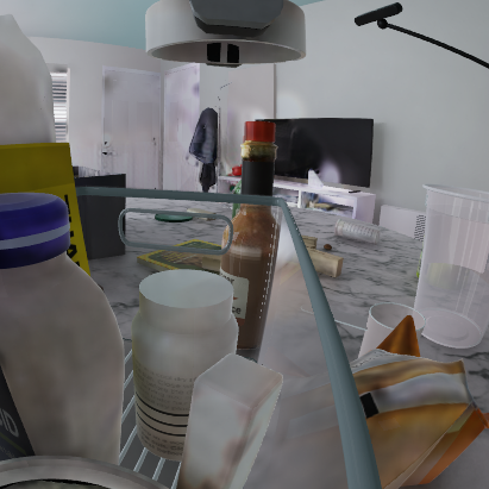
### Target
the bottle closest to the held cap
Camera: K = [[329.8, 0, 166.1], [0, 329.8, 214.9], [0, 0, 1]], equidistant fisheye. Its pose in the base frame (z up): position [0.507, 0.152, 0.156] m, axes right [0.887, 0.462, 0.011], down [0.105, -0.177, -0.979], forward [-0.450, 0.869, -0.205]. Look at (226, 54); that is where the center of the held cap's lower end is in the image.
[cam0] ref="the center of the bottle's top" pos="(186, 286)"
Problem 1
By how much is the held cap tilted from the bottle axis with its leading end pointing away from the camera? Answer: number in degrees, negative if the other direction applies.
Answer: 8

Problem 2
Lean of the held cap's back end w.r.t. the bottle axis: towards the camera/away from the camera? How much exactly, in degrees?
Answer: Towards, 8°

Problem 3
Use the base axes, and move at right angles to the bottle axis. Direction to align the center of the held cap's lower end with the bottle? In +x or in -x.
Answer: -x

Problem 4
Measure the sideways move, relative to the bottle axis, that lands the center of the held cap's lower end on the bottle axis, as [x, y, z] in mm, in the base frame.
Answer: [-23.3, 27.6, 0.0]

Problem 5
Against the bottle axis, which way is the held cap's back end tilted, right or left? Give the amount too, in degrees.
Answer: Left, 1°

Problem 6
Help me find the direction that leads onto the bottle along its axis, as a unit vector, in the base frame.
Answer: [0.00, 0.00, -1.00]

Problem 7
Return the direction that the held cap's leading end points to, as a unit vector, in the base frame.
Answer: [-0.03, 0.13, -0.99]

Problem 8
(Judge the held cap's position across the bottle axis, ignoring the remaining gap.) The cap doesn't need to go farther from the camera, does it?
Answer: Yes, it does.

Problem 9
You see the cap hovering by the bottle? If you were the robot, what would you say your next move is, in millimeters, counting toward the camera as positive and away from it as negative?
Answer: -34.1 mm

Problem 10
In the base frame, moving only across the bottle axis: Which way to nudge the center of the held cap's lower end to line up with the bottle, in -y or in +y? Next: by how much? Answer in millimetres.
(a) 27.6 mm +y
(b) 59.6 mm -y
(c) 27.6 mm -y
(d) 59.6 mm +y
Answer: a
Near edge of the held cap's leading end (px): (232, 39)
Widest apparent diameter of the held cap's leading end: 160 px
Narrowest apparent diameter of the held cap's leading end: 24 px
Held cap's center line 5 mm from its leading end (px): (225, 38)
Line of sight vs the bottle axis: 66°
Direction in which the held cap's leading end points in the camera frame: [0.02, 0.94, 0.33]

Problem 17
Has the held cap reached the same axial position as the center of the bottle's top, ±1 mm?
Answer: No
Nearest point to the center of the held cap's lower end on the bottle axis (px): (190, 77)
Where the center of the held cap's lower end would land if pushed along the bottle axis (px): (215, 327)
